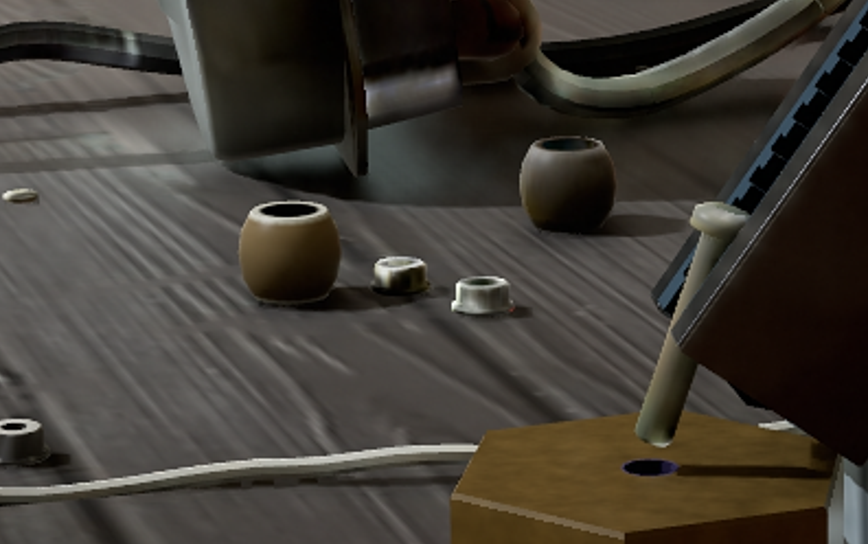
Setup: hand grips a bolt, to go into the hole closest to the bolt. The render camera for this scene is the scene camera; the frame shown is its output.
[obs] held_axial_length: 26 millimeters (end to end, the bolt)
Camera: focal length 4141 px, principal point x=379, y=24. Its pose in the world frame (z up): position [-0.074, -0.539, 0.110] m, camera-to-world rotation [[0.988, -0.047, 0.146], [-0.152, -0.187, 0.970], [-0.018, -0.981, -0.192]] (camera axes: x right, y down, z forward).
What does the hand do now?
Tilt the bolt's top 19° left and 2° to the near side, pivoting on its leading end. Then slide it straight in.
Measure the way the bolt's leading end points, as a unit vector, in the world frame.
[-0.32, 0.03, -0.95]
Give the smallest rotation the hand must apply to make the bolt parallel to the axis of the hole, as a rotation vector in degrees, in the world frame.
[-2, -19, 0]
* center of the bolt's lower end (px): x=651, y=441
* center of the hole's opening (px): x=650, y=467
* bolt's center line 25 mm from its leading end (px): x=727, y=218
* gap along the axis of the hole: 3.0 mm
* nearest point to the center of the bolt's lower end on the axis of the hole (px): x=650, y=440
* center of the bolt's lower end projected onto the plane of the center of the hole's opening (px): x=651, y=468
